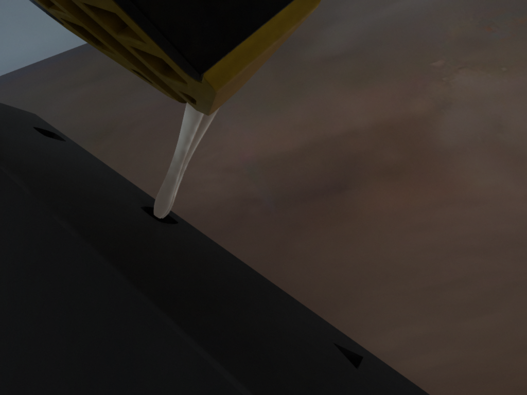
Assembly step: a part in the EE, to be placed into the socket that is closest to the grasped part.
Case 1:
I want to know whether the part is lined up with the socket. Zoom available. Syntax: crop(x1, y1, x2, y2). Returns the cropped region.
crop(90, 120, 220, 250)
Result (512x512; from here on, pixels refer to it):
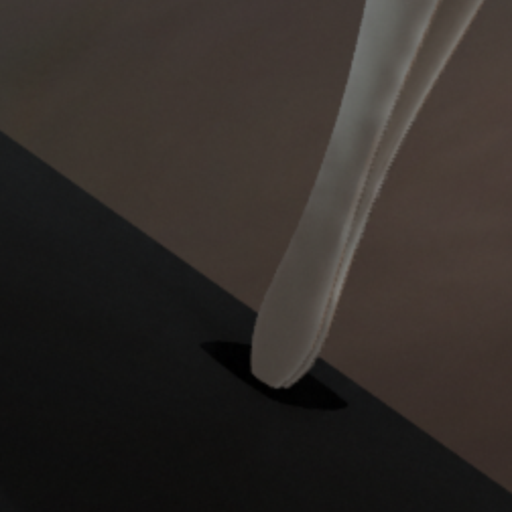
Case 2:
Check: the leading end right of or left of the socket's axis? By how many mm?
left, 0.1 mm
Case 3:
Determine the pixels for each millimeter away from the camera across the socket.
3.6
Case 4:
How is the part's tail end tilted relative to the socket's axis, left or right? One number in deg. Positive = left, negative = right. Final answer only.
4
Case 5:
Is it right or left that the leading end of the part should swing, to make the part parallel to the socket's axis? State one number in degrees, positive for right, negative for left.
-4
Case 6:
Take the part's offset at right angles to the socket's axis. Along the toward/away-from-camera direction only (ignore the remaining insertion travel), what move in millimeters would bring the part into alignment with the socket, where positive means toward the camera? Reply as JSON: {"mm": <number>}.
{"mm": -2.3}
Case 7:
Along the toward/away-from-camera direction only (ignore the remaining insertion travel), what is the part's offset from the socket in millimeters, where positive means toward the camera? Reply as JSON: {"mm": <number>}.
{"mm": 2.3}
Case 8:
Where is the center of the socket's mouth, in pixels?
[274, 375]
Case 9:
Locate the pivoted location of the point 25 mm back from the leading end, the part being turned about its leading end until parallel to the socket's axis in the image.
[407, 97]
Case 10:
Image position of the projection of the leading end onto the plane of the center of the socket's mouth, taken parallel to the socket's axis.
[269, 381]
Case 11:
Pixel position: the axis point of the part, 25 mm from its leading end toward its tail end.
[387, 88]
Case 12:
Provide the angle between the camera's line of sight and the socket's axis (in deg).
73°
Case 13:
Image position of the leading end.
[270, 379]
